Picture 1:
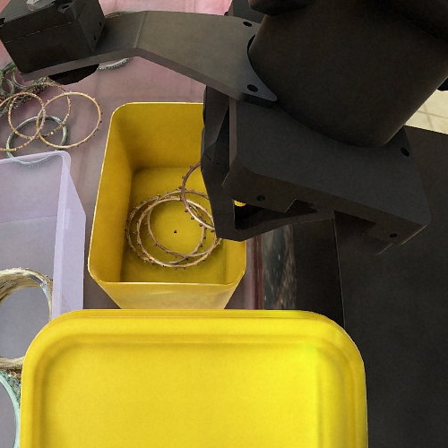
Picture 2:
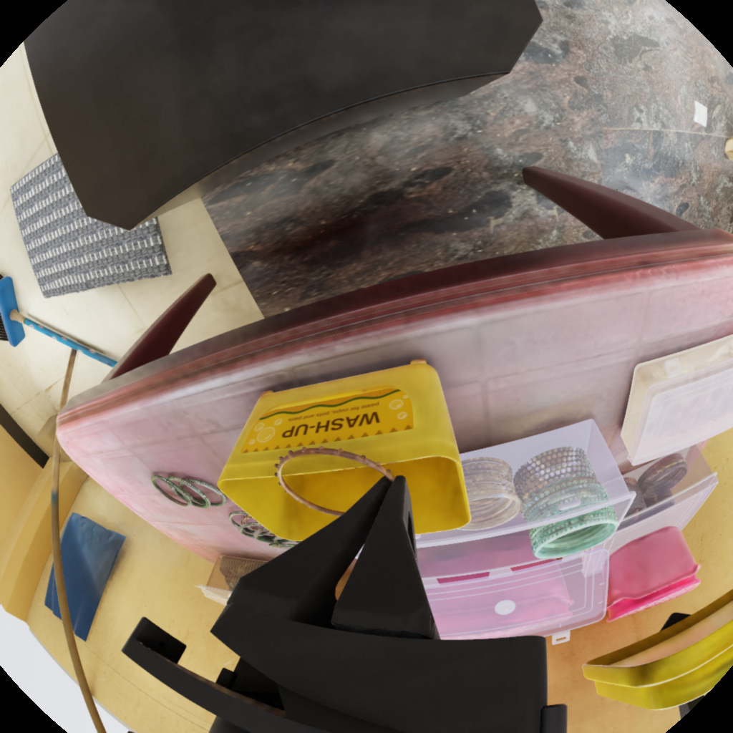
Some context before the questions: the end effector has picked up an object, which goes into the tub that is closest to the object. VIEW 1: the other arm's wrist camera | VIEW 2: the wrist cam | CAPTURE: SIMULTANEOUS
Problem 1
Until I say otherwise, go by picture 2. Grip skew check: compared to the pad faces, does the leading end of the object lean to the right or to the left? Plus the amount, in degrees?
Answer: Can't tell exactly from this view: somewhere between 37° left and 7° right. I'd look again from closer, or from another side.
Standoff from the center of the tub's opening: 4.0 mm
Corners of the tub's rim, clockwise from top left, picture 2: (211, 479), (457, 450), (469, 525), (283, 540)
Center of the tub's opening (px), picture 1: (171, 181)

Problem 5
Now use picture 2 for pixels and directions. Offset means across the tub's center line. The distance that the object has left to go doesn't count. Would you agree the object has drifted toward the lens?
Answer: Yes
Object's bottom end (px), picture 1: (231, 193)

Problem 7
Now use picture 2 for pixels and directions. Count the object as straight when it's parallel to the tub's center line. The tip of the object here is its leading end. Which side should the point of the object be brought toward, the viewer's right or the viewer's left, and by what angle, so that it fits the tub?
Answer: The viewer's left, 6°

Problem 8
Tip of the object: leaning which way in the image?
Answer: Right
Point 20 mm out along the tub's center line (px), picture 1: (170, 161)
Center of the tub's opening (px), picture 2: (346, 511)
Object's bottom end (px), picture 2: (338, 485)
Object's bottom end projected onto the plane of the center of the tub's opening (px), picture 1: (230, 197)
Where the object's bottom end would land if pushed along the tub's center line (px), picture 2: (339, 477)
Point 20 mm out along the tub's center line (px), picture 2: (343, 545)

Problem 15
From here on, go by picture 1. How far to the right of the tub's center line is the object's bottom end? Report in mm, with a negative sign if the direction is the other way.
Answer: 33.6

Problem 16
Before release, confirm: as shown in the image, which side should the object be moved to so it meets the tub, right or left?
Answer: Left

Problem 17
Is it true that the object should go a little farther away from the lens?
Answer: Yes

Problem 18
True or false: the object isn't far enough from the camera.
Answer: True
